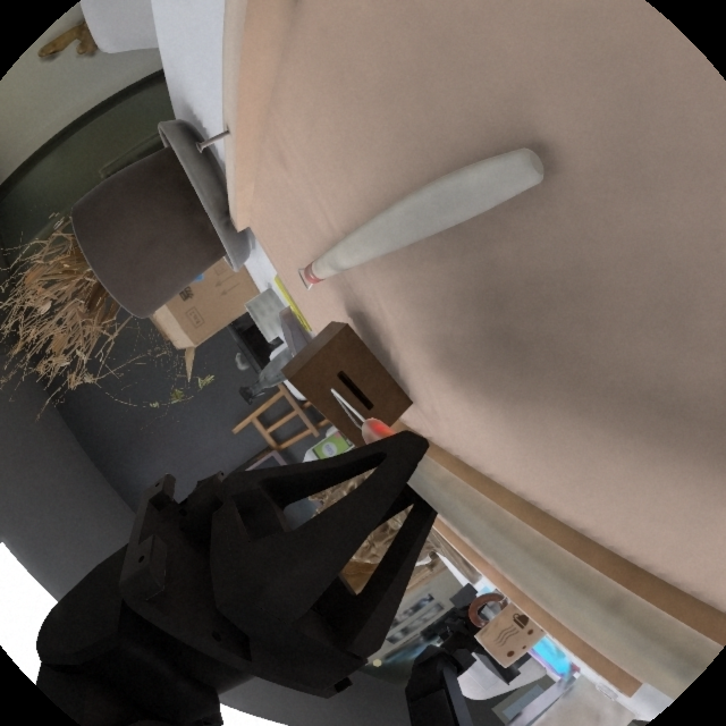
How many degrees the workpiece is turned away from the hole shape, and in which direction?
8° clockwise
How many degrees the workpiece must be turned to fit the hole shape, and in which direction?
8° counterclockwise
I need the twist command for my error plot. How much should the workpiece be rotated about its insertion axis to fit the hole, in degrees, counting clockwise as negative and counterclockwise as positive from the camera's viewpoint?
8°
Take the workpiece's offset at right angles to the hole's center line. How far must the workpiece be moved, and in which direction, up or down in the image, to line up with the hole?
9.0 mm up
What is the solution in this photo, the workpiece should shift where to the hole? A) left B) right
B
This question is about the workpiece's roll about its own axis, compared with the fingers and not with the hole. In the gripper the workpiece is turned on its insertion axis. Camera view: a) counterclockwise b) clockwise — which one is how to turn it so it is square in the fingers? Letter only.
b
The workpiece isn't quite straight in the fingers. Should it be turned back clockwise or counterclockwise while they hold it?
It should be turned back clockwise, 3 degrees.
